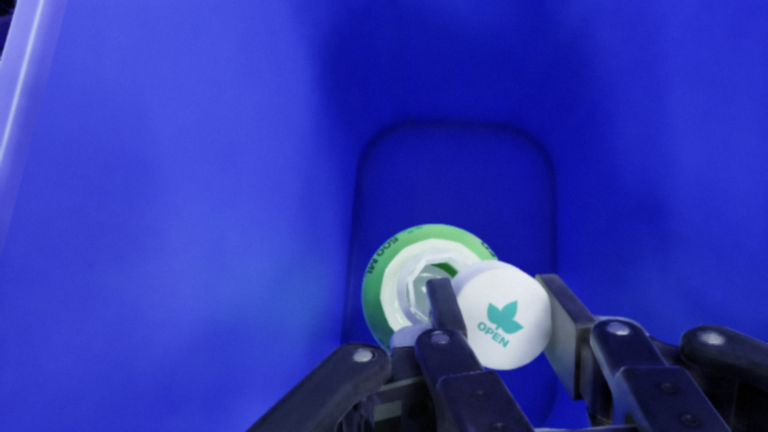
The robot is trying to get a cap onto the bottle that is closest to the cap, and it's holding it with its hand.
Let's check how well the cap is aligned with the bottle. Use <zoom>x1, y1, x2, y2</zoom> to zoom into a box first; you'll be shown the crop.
<zoom>380, 170, 640, 430</zoom>
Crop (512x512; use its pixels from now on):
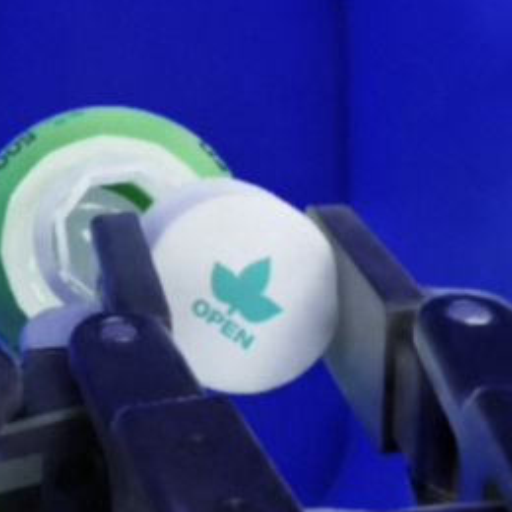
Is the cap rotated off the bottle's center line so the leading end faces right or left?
Left
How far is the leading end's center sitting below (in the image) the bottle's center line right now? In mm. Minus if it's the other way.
6
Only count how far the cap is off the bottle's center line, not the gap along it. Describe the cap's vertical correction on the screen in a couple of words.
Move it up
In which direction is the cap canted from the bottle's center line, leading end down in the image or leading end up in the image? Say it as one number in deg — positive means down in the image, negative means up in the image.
-12
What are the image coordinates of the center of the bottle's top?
(124, 232)
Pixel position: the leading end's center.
(215, 267)
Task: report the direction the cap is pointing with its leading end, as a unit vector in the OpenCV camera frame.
[0.01, -0.02, 1.00]
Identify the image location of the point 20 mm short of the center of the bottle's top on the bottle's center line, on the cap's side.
(134, 225)
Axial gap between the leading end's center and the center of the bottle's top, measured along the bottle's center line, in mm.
Hard to tell when looking along the axis: about 0 to 11 mm. A look from the side would help.
